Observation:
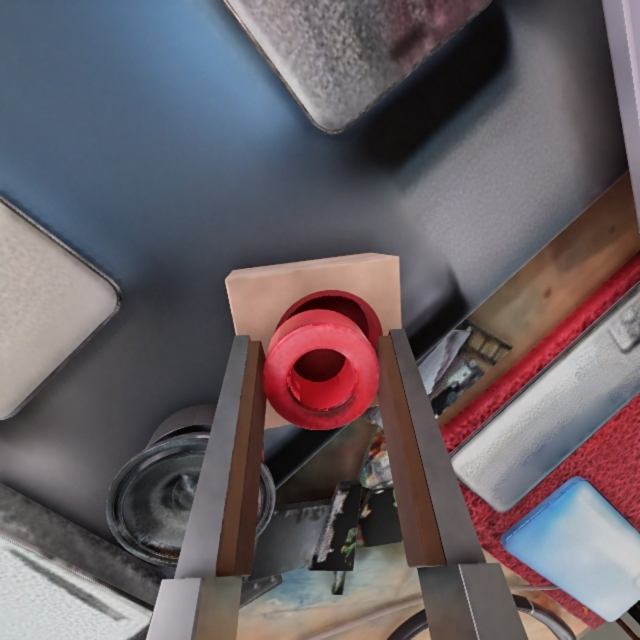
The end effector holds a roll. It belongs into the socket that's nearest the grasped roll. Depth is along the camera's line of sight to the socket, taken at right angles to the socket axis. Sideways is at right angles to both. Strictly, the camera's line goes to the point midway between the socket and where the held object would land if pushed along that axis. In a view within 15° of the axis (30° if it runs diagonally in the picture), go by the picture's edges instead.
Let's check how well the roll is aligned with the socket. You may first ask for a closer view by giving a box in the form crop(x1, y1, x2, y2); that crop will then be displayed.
crop(160, 200, 380, 420)
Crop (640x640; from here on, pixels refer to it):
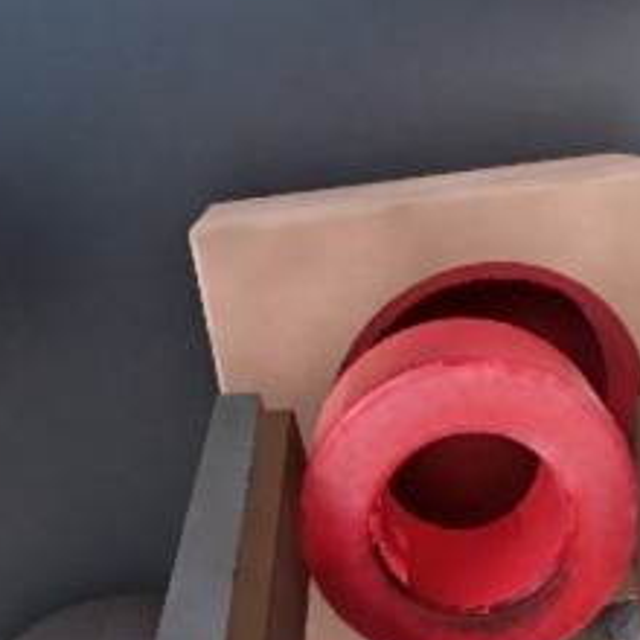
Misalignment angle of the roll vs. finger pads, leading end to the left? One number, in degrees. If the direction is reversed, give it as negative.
3
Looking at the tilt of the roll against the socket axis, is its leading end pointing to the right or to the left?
right
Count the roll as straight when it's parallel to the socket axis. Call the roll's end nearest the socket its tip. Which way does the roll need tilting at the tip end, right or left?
Left
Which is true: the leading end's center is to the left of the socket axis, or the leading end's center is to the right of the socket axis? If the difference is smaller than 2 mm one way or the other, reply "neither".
left
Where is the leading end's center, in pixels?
(461, 457)
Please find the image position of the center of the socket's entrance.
(493, 424)
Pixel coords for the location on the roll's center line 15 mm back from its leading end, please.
(472, 522)
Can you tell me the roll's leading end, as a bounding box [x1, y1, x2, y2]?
[313, 316, 604, 587]
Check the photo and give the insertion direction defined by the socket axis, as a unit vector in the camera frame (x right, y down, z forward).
[-0.19, -0.26, 0.95]
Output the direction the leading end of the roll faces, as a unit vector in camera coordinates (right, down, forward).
[-0.07, -0.27, 0.96]
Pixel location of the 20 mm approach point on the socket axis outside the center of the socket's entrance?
(540, 498)
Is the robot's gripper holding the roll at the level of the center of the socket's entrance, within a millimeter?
no
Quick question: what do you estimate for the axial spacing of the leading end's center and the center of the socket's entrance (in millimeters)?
7.0 mm
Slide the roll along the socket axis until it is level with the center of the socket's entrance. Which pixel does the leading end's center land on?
(449, 434)
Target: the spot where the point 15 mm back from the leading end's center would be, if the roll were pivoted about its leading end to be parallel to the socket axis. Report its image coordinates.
(491, 521)
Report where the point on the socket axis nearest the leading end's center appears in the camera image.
(507, 447)
